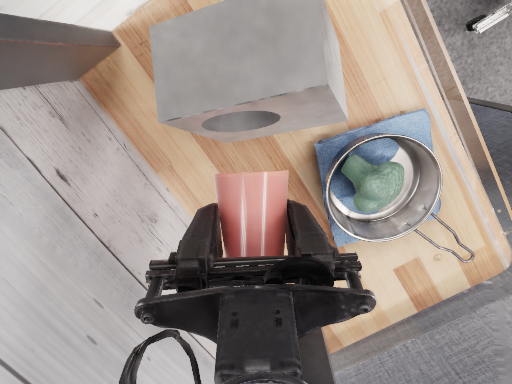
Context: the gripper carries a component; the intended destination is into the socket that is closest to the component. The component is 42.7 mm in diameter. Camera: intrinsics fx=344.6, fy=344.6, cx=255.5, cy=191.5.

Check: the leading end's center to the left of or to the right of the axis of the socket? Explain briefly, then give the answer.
Leading end at (251, 172), socket at (241, 122)
Gap along the axis ≈ 29.7 mm
Pushed straight in, it lands at (245, 120)
Its miss has a component of 4.3 px to the right
Scale that way ≈ 1.74 px/mm
Offset = 4.3 / 1.74 = 2.5 mm
Answer: right
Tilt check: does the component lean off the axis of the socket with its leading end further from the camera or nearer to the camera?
nearer
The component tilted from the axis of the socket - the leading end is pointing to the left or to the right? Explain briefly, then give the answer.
Leading end at (251, 172)
30 mm back along its center line: (253, 224)
If it were straight, that would be at (256, 224)
The difference has a component of 3.2 px to the left
At about 1.76 px/mm, that's 3.2 / 1.76 = 1.8 mm
Its rear end leans asin(1.8 / 30) = 3° that way, so its leading end points to the right
Answer: right
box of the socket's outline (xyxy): [201, 110, 280, 132]
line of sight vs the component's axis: 90°
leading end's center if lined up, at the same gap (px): (246, 173)
